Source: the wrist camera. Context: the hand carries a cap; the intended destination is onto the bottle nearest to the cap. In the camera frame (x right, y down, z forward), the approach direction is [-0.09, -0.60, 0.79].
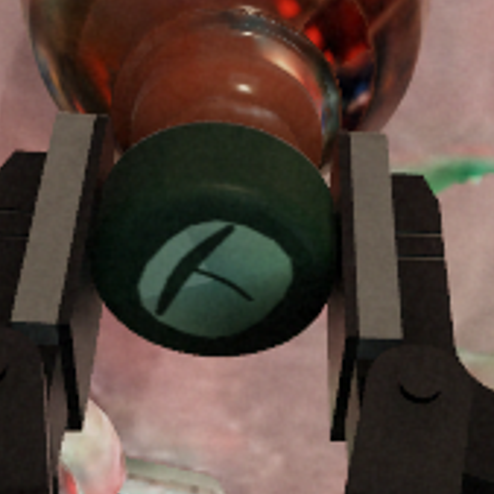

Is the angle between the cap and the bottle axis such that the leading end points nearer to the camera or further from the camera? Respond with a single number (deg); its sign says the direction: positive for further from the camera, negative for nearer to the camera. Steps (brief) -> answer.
If it were straight, the cap would be seen about 35° from end-on
It's seen about 38° from end-on
Its back end leans 38 - 35 = 3° further from the camera, so its leading end points nearer to the camera
So: -3
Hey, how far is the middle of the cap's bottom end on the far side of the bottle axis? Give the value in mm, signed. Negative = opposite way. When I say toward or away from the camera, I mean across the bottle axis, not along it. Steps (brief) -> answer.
Leading end at (221, 207), bottle at (226, 168)
Gap along the axis ≈ 1.8 mm
Pushed straight on, it lands at (221, 199)
Its miss has a component of 31.1 px further from the camera
Scale that way ≈ 6.13 px/mm
Offset = 31.1 / 6.13 = 5.1 mm
So: 5.1
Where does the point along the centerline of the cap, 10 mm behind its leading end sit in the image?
(218, 254)
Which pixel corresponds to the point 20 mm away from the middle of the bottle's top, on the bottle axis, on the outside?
(222, 260)
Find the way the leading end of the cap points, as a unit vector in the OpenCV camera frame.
[-0.07, -0.63, 0.77]
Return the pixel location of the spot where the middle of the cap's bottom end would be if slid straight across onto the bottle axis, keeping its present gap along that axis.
(226, 175)
